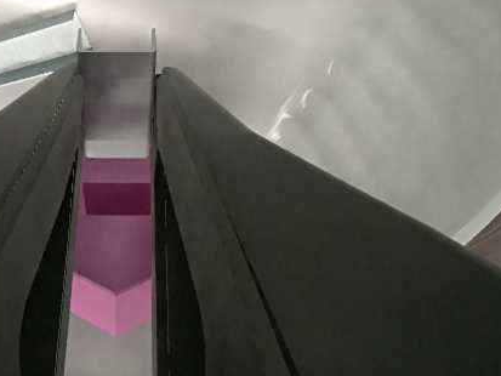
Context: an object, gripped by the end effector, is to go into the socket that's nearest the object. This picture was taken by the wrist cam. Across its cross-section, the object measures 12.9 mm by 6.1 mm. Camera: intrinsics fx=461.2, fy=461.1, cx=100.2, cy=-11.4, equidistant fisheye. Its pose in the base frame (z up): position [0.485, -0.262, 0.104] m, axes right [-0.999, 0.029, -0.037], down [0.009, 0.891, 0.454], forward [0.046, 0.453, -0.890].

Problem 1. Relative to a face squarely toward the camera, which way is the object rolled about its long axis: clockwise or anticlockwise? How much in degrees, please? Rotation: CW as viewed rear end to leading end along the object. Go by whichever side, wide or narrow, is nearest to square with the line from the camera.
1° clockwise
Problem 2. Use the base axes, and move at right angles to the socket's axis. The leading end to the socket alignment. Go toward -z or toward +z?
+z
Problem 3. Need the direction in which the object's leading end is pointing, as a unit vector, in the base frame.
[0.00, 0.99, -0.12]
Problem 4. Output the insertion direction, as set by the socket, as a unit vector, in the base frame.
[0.00, 1.00, 0.00]
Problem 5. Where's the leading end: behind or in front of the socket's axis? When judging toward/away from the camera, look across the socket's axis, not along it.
behind
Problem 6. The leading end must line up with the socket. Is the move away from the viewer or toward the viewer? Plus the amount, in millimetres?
2.2 mm toward
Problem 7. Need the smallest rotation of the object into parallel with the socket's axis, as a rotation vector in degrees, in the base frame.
[7, 0, 0]
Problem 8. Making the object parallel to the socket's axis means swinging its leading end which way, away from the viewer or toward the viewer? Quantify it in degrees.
7° toward
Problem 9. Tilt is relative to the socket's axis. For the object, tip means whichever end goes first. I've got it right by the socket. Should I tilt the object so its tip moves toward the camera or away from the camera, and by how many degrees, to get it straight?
Tip toward the camera, 7°
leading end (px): (117, 146)
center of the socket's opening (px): (117, 198)
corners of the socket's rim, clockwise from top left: (82, 182), (153, 182), (154, 215), (79, 214)
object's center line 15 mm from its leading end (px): (117, 97)
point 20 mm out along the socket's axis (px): (117, 138)
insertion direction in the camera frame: [0.03, 0.89, 0.45]
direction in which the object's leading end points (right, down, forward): [0.03, 0.83, 0.55]
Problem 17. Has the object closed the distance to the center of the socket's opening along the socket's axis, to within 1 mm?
no
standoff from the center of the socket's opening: 15.4 mm
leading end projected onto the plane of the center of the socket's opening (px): (117, 191)
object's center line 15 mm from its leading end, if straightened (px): (116, 90)
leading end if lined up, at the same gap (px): (117, 153)
